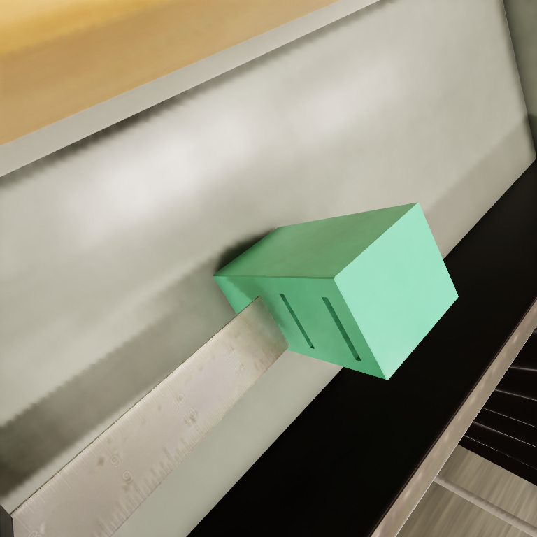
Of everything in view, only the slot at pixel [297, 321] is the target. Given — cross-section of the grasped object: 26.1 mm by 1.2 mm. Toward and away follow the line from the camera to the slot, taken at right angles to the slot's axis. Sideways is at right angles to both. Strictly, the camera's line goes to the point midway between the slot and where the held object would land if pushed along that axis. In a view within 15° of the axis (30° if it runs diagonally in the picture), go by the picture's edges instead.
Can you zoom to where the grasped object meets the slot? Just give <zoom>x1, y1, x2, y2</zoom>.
<zoom>50, 237, 350, 537</zoom>
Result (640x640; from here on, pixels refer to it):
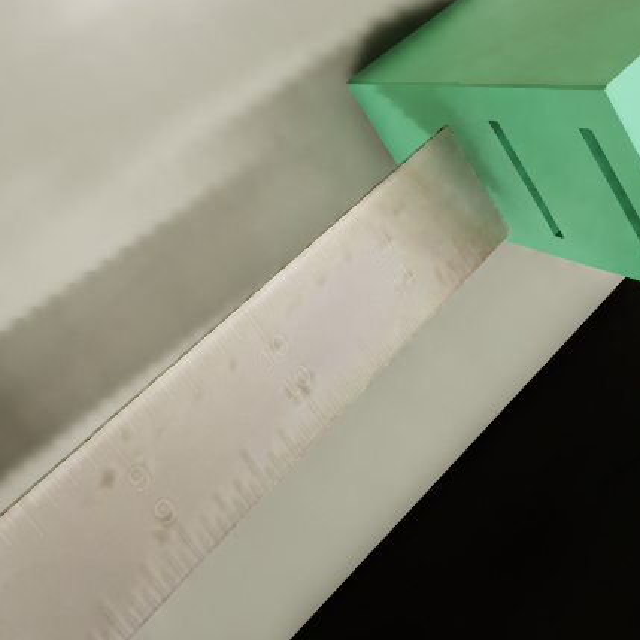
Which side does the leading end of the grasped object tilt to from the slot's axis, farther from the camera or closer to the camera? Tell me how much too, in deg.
10 degrees farther
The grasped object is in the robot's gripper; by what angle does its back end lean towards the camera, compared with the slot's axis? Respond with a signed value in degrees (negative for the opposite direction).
+10
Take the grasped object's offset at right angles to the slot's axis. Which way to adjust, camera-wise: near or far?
Near.
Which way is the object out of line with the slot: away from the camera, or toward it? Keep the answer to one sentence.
It is out of line away from the camera.
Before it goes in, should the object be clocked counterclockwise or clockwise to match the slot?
clockwise
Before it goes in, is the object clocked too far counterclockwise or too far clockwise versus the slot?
counterclockwise
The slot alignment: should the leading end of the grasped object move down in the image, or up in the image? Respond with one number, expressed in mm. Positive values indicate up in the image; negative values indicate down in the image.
-6
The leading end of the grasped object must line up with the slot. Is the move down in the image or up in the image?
down
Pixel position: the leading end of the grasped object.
(478, 179)
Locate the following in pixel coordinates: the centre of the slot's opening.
(527, 180)
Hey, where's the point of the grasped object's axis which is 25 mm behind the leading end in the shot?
(392, 262)
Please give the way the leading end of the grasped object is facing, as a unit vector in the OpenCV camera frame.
[0.63, -0.52, 0.58]
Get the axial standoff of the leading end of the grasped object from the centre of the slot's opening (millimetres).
4
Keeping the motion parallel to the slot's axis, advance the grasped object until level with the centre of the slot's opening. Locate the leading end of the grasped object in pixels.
(494, 165)
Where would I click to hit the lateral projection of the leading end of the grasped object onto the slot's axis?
(511, 195)
